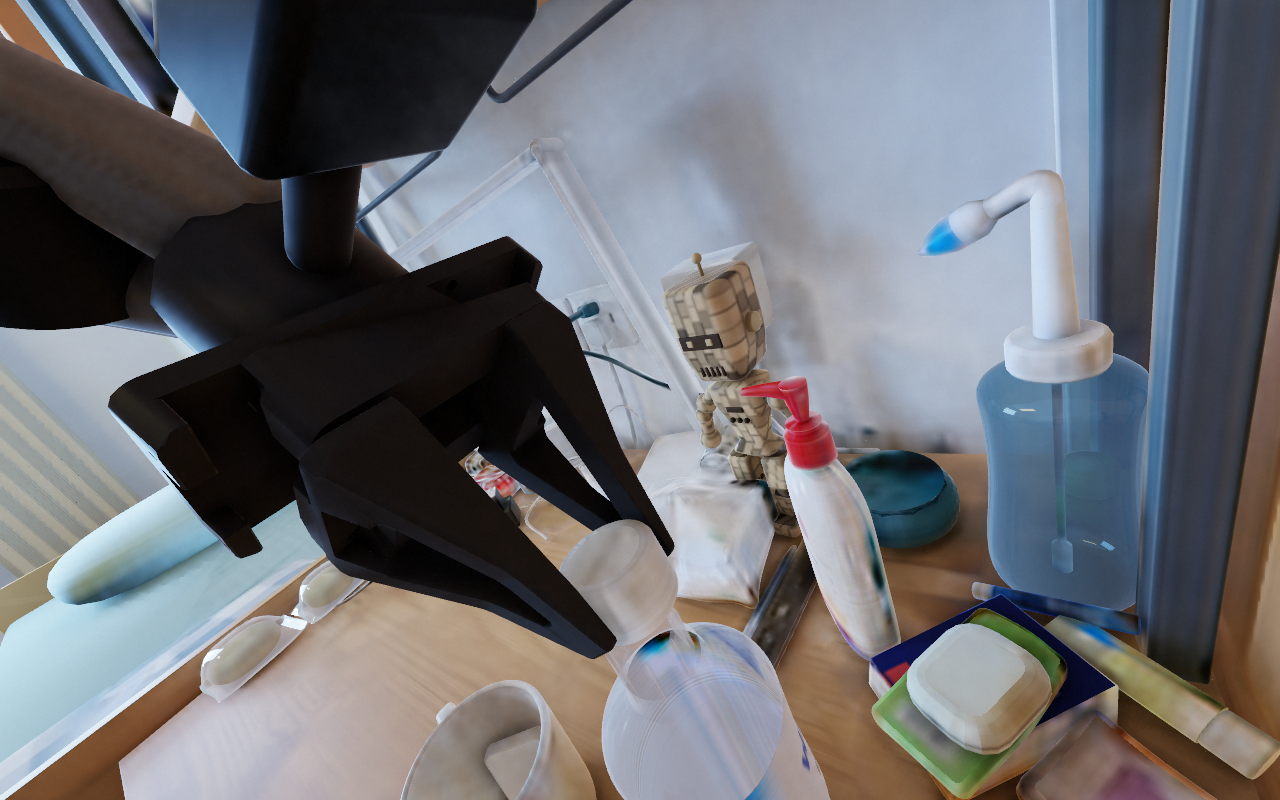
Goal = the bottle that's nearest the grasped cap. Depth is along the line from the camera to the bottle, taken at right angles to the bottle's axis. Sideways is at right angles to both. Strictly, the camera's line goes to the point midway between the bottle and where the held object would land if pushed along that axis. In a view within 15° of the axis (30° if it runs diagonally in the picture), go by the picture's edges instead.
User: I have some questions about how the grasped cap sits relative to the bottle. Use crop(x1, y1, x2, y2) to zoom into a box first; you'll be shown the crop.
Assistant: crop(570, 530, 740, 700)
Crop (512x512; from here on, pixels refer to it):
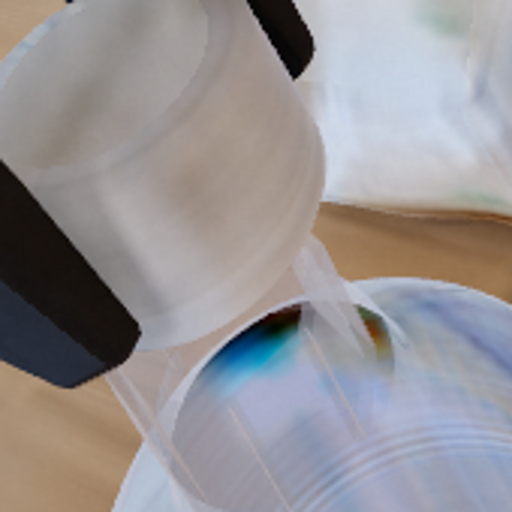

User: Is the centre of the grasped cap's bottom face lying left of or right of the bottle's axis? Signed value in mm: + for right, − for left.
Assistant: 2.2

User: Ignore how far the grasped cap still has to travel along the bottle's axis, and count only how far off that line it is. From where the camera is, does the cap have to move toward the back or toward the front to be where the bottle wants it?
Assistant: front

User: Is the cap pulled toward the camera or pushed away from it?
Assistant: pushed

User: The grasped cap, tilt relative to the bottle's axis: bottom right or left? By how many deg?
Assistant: Right, 1°

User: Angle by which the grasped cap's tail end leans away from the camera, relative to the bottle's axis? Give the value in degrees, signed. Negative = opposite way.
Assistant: 4

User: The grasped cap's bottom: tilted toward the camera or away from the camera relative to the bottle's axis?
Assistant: Toward
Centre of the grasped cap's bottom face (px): (191, 223)
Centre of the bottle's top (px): (207, 299)
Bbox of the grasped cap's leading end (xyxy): [61, 112, 324, 356]
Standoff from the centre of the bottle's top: 7.8 mm
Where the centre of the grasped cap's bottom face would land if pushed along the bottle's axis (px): (222, 278)
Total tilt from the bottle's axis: 4°
